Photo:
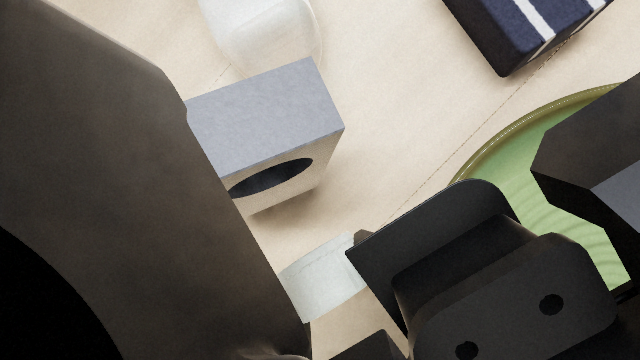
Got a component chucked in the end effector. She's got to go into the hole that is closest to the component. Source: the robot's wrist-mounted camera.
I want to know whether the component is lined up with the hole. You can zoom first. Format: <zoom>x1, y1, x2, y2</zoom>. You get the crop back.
<zoom>180, 110, 430, 360</zoom>
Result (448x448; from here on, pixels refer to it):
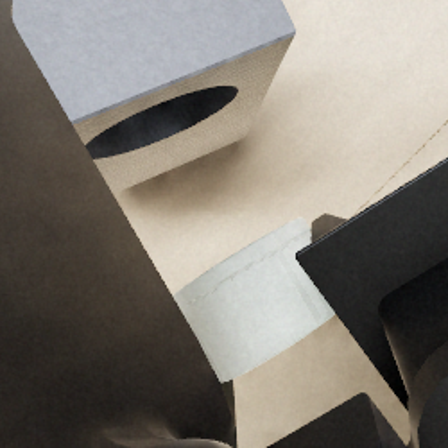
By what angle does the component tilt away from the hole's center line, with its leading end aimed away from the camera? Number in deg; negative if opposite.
6
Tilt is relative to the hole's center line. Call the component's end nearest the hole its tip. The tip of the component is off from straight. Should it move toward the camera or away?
toward
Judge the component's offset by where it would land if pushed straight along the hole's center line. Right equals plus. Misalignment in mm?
3 mm
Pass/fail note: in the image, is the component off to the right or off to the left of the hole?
Off to the right
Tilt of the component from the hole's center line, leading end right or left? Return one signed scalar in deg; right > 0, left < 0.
-7
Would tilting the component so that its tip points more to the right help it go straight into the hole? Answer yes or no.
yes
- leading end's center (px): (237, 257)
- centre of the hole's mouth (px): (161, 123)
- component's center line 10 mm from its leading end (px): (262, 300)
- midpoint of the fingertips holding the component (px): (262, 281)
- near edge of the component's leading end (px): (235, 252)
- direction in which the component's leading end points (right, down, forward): [-0.52, -0.82, 0.23]
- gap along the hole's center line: 33 mm
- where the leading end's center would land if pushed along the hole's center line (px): (176, 117)
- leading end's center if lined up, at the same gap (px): (222, 264)
